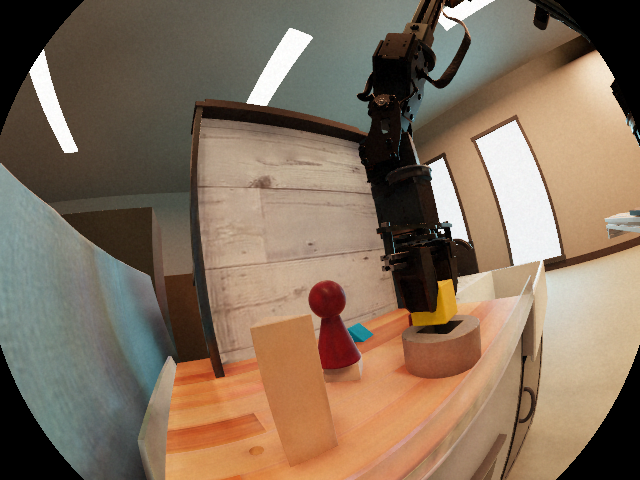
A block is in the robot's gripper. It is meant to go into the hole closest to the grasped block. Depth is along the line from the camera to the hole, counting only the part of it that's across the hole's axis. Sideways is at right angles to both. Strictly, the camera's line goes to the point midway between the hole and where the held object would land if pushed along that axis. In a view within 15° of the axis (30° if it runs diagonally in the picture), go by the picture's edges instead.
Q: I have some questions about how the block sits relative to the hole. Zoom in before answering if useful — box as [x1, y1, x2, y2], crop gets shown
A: [380, 270, 480, 370]
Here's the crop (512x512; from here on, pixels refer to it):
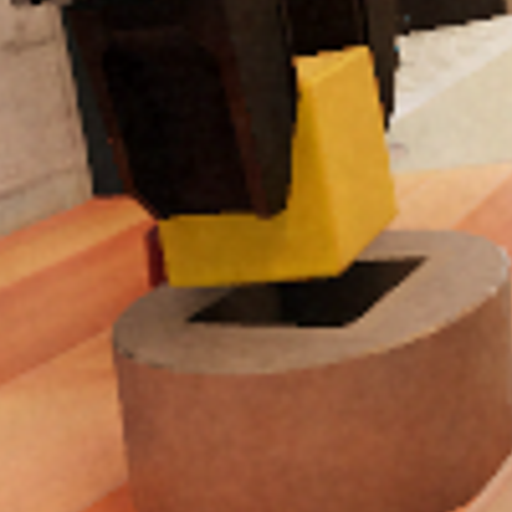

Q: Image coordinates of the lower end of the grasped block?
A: (288, 254)

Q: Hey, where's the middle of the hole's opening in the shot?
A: (308, 291)

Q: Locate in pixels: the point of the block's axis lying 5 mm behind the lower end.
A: (283, 224)

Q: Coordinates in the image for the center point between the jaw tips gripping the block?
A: (270, 189)

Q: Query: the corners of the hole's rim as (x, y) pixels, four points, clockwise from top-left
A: (179, 323), (276, 262), (431, 256), (348, 327)

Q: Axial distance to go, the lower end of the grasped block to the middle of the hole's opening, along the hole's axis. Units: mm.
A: 6.3 mm

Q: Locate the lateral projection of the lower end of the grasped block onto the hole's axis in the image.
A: (304, 253)

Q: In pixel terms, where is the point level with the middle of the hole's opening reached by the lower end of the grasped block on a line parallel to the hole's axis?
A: (293, 291)

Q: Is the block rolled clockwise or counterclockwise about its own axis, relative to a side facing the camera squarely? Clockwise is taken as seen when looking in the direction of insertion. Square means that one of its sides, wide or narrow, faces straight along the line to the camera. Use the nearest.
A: clockwise

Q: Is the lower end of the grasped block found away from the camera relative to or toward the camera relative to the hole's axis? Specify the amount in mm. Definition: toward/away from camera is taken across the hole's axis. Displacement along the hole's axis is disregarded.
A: Hard to tell from this view: probably between 5.0 mm toward and 7.0 mm away. A closer look or another angle would help.
